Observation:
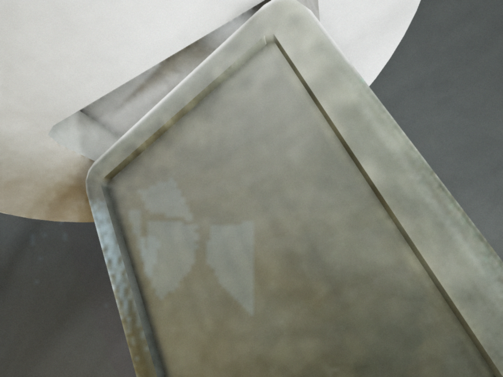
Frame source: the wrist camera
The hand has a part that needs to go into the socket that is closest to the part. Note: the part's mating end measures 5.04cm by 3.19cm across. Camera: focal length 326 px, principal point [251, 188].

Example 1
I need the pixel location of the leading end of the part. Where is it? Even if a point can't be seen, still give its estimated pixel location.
[217, 117]
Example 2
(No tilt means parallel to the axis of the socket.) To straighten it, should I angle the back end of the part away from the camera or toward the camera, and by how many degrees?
Away from the camera, 2 degrees
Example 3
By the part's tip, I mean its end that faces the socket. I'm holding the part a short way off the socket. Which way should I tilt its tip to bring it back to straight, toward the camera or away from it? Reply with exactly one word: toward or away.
toward
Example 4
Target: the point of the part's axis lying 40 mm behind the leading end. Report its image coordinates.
[310, 304]
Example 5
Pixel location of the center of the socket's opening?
[209, 104]
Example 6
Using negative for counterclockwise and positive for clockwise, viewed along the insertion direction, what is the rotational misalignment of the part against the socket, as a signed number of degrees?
-16°
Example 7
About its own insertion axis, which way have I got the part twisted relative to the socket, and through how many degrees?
Counterclockwise, through 16 degrees.
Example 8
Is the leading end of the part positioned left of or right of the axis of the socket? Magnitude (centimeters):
right, 0.04 cm
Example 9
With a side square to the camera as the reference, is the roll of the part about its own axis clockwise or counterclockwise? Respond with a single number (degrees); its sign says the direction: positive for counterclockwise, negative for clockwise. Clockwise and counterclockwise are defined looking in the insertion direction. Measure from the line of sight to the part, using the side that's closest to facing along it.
22
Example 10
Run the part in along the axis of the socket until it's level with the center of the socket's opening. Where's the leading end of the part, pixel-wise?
[213, 109]
